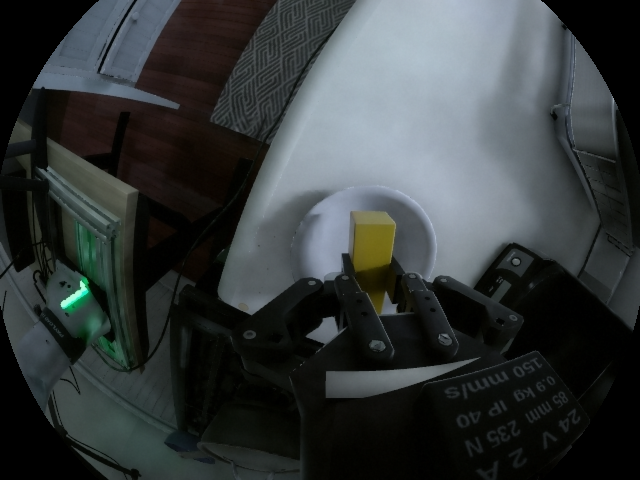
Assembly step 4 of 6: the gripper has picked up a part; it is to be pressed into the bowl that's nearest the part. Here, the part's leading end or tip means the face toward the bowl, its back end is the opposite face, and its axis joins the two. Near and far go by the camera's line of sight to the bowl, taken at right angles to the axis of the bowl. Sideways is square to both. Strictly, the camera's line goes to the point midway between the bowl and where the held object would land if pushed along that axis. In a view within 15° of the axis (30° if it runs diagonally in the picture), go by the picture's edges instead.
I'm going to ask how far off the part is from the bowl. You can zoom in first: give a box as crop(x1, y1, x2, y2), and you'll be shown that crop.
crop(200, 90, 470, 360)
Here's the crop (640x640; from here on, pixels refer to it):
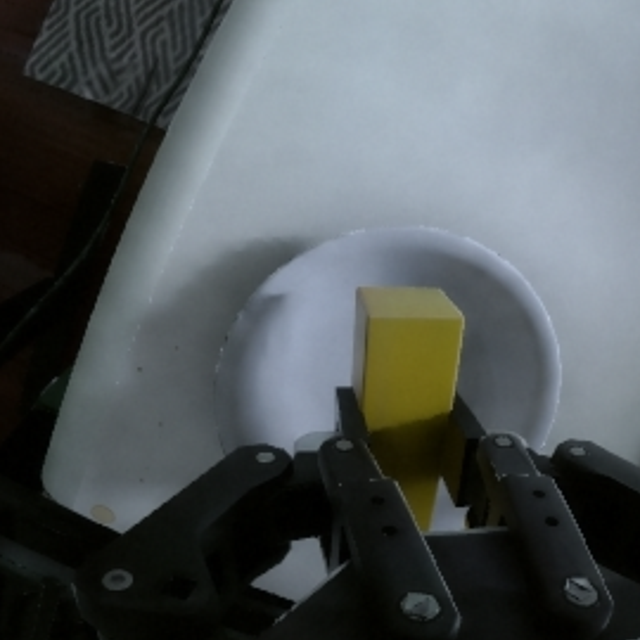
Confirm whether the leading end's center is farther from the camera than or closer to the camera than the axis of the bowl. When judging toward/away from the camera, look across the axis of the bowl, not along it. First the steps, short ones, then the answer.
Leading end at (388, 404), bowl at (396, 409)
Gap along the axis ≈ 19.5 mm
Pushed straight in, it lands at (380, 381)
Its miss has a component of 32.0 px closer to the camera
Scale that way ≈ 2.39 px/mm
Offset = 32.0 / 2.39 = 13.4 mm
=> Closer
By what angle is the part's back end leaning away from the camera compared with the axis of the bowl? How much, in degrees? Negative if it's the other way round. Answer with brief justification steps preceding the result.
If it were straight, the part would be seen about 28° from end-on
It's seen about 31° from end-on
Its back end leans 31 - 28 = 3° farther from the camera, so its leading end points closer to the camera
=> +3
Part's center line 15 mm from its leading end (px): (396, 427)
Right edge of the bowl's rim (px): (549, 347)
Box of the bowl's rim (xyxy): [227, 239, 551, 539]
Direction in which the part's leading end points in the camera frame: [0.01, -0.40, 0.92]
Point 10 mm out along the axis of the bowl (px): (401, 421)
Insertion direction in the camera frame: [0.02, -0.36, 0.93]
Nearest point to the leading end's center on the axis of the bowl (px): (406, 434)
